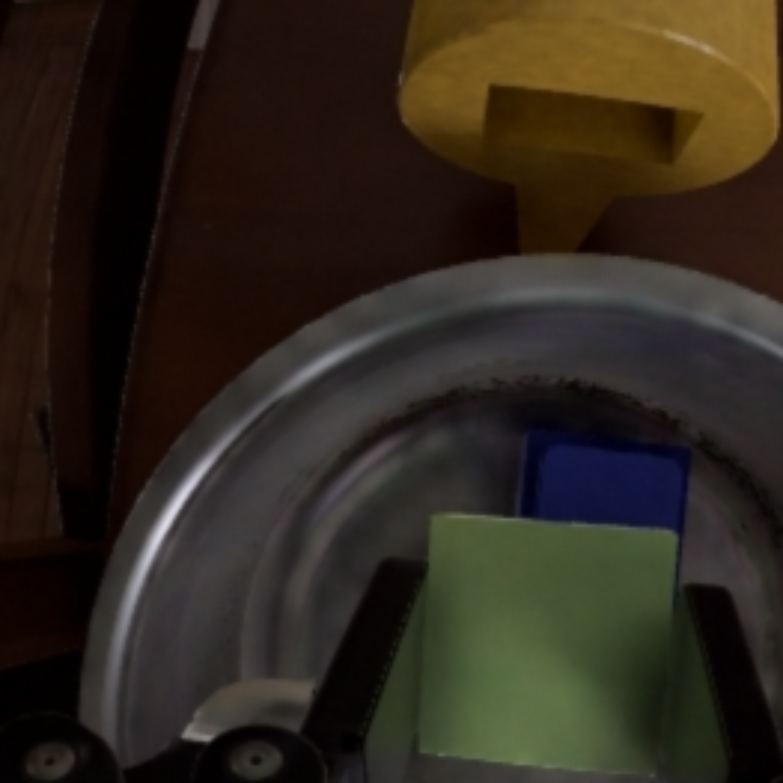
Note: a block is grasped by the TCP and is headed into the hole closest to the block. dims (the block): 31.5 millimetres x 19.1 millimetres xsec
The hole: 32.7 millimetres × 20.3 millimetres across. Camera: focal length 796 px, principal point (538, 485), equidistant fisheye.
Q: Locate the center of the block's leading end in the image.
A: (559, 522)
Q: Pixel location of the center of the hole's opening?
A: (586, 126)
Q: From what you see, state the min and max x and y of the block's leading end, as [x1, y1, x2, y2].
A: [430, 514, 678, 532]
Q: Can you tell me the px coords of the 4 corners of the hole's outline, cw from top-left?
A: (483, 83), (705, 113), (673, 165), (481, 142)
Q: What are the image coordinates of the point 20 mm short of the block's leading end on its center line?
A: (548, 666)
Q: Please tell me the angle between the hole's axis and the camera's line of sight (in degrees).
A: 62.7°
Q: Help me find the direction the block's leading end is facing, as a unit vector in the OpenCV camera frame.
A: [0.07, -1.00, 0.03]
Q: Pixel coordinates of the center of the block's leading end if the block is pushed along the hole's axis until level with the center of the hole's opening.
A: (592, 112)
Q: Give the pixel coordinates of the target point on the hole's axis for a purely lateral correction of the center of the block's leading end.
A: (554, 521)
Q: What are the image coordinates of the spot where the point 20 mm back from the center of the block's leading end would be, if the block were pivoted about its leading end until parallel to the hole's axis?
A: (546, 665)
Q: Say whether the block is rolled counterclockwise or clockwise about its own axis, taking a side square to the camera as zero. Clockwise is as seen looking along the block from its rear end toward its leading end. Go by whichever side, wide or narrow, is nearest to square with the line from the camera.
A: Counterclockwise
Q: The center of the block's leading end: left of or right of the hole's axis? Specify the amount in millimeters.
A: Right, 0.7 mm
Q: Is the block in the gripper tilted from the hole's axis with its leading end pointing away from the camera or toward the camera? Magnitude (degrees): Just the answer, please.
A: Away, 0.4°
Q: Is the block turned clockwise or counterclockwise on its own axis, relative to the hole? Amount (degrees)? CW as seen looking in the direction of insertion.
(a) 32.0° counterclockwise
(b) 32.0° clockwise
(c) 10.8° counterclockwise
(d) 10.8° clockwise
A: c
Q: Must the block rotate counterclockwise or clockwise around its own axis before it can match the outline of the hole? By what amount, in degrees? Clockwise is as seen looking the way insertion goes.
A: Clockwise, 10.8°
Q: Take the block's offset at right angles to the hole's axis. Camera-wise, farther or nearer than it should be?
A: Nearer
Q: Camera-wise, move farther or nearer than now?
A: Farther
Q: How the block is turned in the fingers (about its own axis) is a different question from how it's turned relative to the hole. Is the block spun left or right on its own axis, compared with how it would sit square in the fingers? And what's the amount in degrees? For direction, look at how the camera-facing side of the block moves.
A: Left, 6.1°
